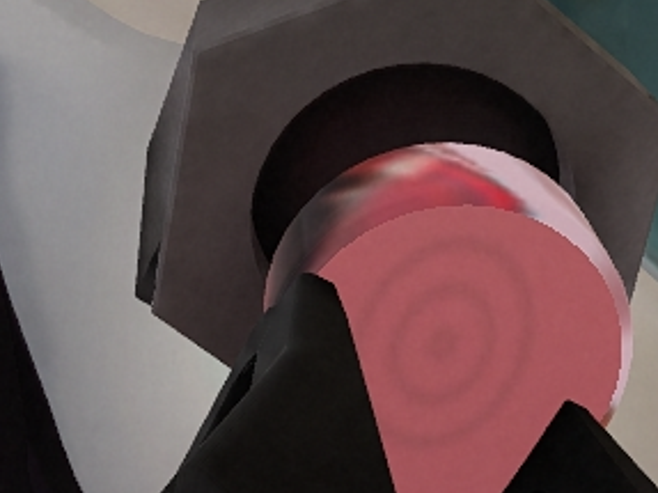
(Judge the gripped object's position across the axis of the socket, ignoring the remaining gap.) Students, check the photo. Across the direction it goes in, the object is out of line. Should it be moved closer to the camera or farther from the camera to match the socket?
Closer
